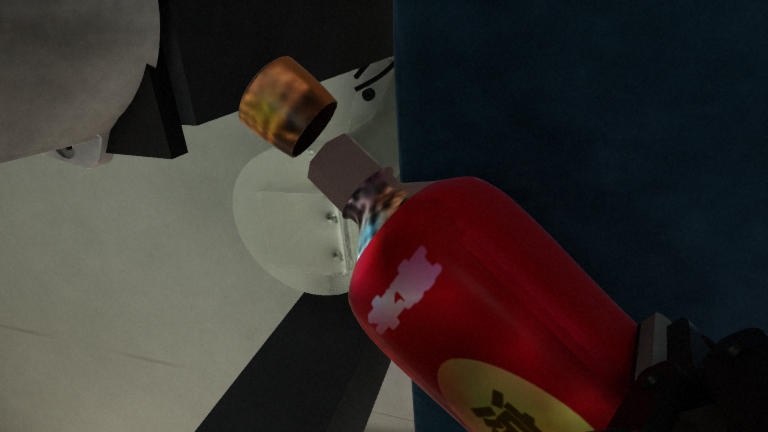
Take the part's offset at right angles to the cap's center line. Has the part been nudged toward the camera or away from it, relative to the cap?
Away from it
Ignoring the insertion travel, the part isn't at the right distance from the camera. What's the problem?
It's too far from the camera.
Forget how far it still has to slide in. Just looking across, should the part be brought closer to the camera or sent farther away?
closer
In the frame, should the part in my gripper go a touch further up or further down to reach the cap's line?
up
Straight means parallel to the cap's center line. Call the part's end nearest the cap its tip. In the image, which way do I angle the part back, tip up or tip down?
Tip down
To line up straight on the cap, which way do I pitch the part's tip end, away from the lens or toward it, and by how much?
Toward the lens, 16.9°
